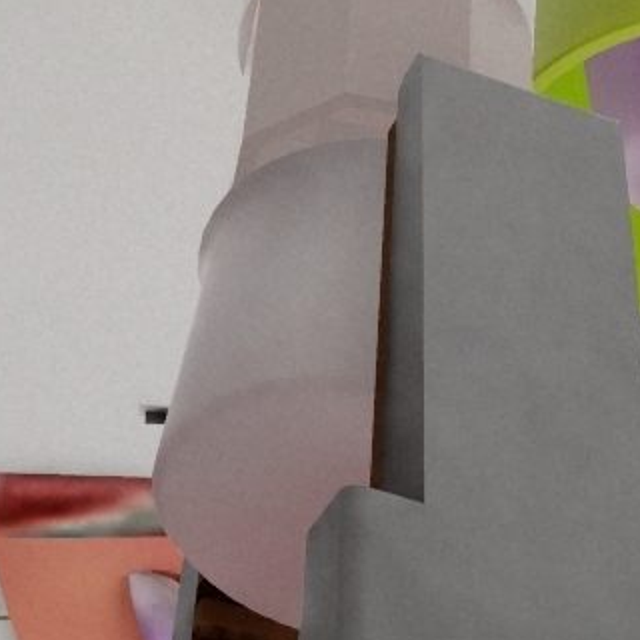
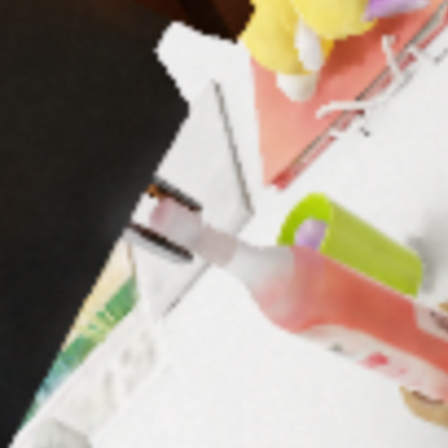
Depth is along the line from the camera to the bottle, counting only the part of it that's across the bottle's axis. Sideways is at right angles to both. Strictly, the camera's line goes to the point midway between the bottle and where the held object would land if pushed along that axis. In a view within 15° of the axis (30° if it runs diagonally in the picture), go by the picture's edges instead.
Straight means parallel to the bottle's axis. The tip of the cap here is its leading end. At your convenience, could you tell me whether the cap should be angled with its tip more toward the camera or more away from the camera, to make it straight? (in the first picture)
Toward
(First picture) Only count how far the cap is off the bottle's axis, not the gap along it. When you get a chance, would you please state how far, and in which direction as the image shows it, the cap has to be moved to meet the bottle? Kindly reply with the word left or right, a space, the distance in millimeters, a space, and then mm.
left 3 mm
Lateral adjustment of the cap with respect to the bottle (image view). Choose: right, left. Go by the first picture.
Left
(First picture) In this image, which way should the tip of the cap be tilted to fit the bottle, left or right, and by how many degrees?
Left, 5 degrees
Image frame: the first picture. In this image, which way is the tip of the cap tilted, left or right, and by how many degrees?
Right, 5 degrees
